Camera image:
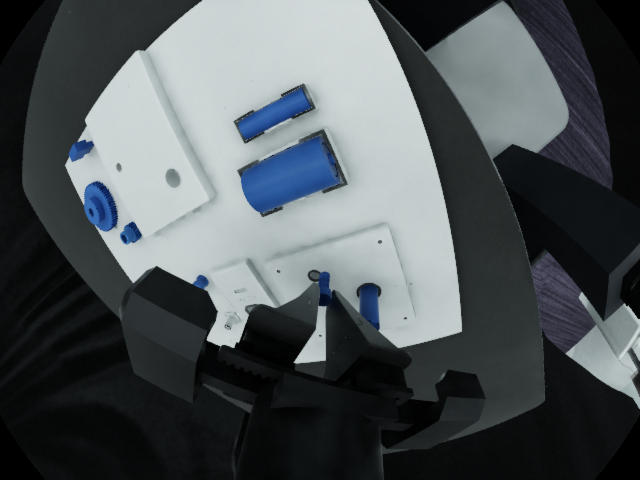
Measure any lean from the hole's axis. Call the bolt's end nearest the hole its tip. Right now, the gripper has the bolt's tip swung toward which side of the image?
Left
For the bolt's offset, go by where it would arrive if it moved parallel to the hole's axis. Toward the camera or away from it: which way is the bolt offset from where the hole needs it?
Toward
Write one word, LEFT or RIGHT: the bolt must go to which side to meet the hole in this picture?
LEFT
